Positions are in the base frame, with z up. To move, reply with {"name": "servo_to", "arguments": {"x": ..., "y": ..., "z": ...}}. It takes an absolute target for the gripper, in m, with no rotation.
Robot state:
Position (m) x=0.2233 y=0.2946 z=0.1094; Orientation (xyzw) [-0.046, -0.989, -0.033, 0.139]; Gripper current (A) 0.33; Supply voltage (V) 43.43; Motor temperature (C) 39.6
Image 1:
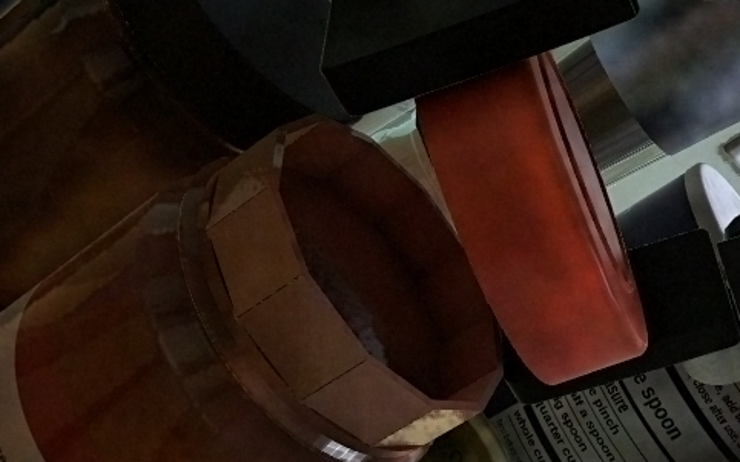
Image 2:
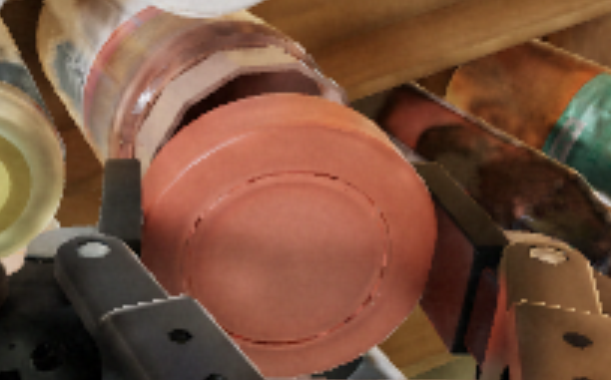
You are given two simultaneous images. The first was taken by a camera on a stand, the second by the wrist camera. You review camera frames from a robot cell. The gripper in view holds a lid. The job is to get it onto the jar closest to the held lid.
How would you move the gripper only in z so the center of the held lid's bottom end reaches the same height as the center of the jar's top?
{"name": "servo_to", "arguments": {"x": 0.2233, "y": 0.2946, "z": 0.0952}}
